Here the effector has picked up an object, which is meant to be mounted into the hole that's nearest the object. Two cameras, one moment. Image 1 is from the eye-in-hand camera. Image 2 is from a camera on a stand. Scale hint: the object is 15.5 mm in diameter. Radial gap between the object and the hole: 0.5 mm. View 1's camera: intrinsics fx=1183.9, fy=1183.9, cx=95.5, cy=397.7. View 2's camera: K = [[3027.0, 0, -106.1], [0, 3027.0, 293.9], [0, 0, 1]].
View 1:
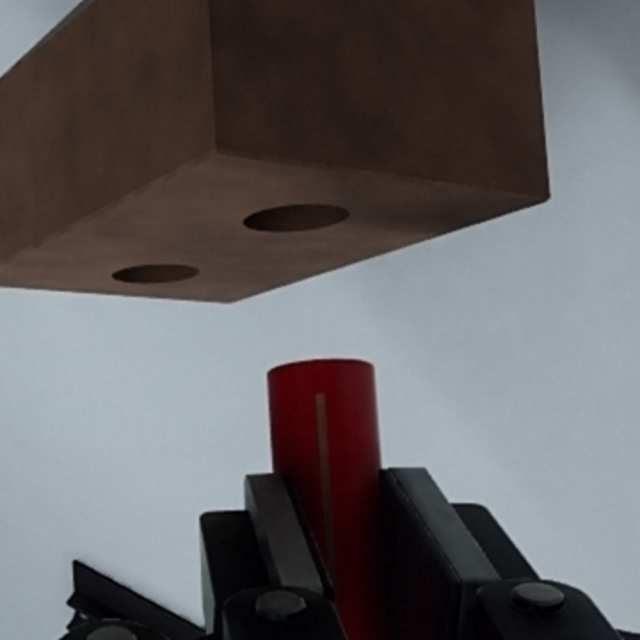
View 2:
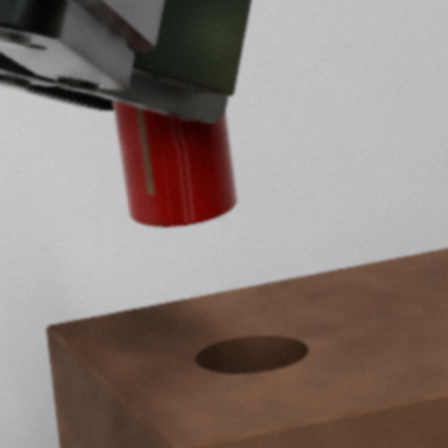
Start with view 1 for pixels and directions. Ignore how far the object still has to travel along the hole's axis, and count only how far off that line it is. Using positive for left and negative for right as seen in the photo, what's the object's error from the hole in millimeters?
-2.3 mm

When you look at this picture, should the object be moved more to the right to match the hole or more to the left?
left

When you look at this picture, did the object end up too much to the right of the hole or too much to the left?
right

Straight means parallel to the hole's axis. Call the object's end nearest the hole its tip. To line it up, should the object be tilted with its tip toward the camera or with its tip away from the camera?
Tilt it 3° with its tip toward the camera.

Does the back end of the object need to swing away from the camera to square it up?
Yes

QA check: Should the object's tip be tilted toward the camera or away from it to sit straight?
The tip should be tilted 3° toward the camera.

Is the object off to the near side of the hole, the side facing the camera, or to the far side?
near
